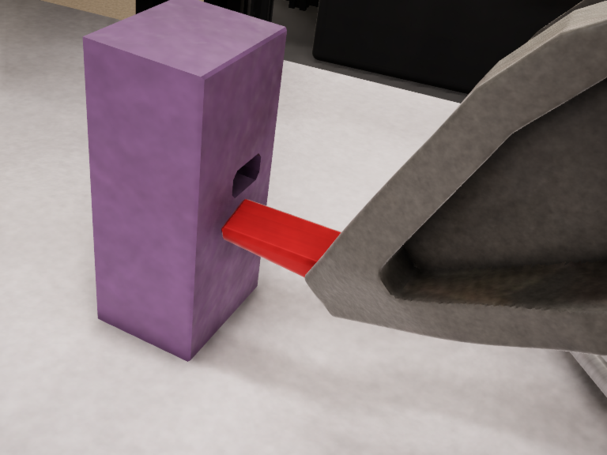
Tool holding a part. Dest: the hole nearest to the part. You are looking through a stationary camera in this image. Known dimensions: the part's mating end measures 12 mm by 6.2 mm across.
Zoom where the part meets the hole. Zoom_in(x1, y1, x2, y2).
zoom_in(130, 110, 380, 360)
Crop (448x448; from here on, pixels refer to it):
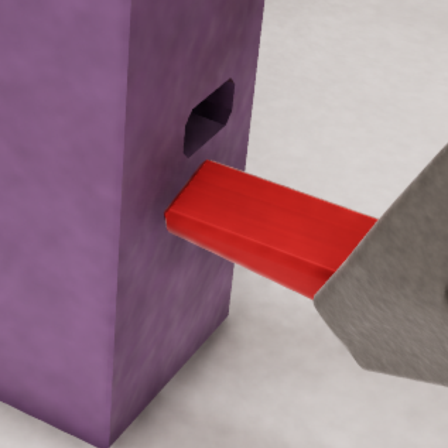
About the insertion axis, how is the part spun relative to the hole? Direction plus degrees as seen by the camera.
CCW 17°
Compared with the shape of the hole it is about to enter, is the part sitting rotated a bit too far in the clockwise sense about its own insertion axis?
No
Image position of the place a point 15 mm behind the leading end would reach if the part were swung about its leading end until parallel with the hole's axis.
(281, 231)
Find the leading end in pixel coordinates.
(182, 192)
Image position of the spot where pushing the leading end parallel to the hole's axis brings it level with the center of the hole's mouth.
(162, 184)
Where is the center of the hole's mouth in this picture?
(209, 117)
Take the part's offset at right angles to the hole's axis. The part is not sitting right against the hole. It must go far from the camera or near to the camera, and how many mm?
Far from the camera, by 6.7 mm.
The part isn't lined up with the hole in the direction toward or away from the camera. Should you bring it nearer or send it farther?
Farther
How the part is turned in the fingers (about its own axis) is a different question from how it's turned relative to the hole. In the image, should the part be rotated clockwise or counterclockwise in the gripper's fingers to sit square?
clockwise
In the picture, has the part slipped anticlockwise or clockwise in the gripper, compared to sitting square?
anticlockwise
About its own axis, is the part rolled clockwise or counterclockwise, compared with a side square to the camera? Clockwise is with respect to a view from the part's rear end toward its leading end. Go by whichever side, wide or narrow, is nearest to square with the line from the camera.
clockwise
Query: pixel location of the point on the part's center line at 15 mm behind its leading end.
(281, 233)
